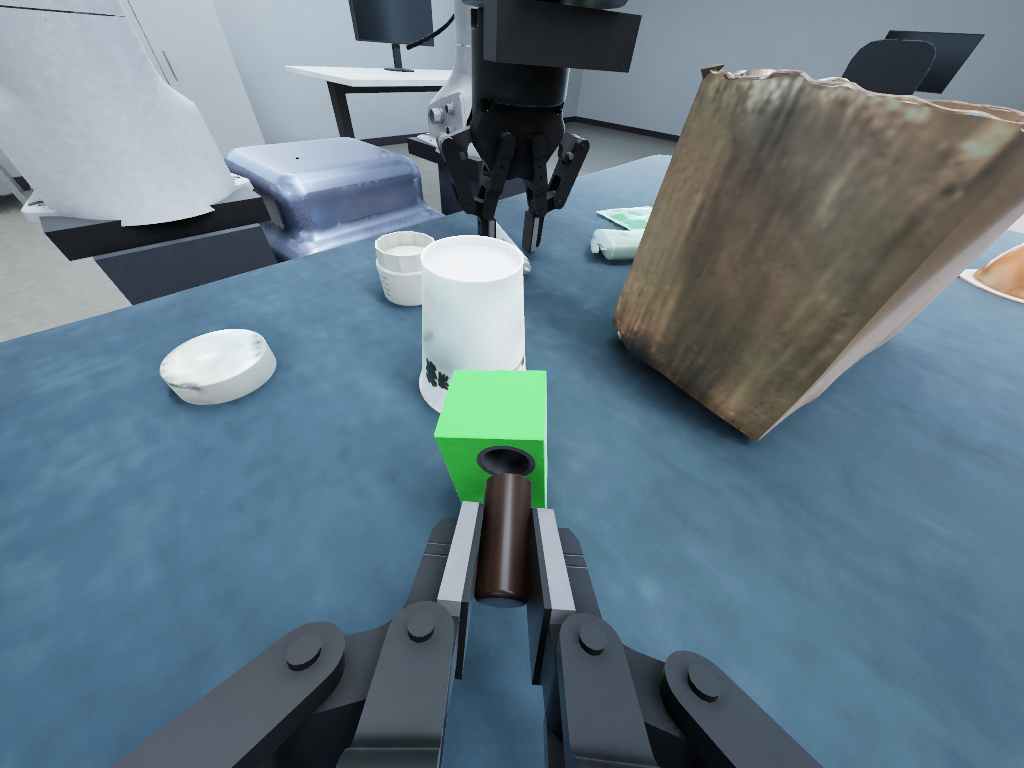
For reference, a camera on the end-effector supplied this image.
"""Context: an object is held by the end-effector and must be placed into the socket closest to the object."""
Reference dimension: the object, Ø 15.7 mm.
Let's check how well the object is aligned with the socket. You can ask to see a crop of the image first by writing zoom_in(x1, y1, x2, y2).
zoom_in(370, 360, 650, 640)
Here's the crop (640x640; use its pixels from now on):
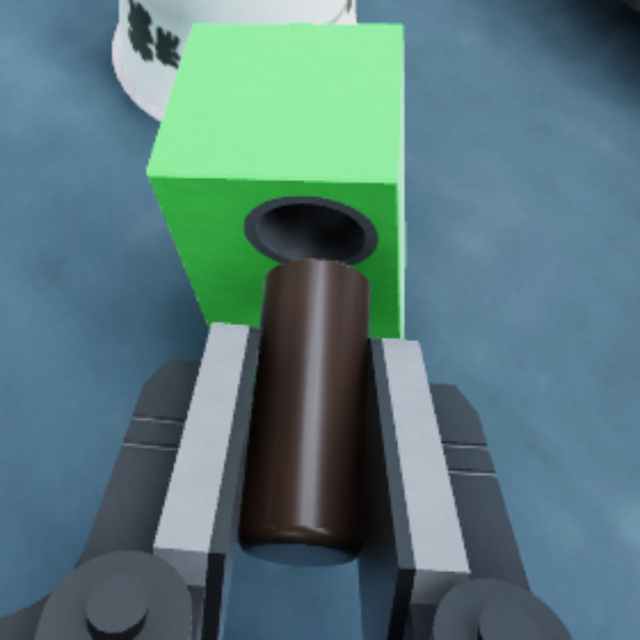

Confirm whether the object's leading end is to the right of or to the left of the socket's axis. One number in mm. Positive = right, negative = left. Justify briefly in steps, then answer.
Leading end at (317, 284), socket at (310, 235)
Gap along the axis ≈ 6.9 mm
Pushed straight in, it lands at (321, 242)
Its miss has a component of 12.0 px right
Scale that way ≈ 6.52 px/mm
Offset = 12.0 / 6.52 = 1.8 mm
Answer: 1.8

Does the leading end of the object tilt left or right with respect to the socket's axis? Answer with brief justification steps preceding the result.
Leading end at (317, 284)
30 mm back along its center line: (301, 515)
If it were straight, that would be at (292, 512)
The difference has a component of 9.5 px right
At about 8.31 px/mm, that's 9.5 / 8.31 = 1.1 mm
Its tail end leans asin(1.1 / 30) = 2° that way, so its leading end points left
Answer: left

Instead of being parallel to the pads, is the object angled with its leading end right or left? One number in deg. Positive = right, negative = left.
0

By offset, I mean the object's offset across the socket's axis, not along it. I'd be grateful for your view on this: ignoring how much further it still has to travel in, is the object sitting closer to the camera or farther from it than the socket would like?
farther

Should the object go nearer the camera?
Yes

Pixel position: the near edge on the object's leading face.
(320, 257)

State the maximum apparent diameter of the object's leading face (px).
106 px

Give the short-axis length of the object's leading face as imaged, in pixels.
50 px

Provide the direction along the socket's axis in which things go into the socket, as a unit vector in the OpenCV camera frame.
[0.09, -0.70, 0.70]

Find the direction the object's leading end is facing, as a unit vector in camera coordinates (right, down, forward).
[0.06, -0.72, 0.69]
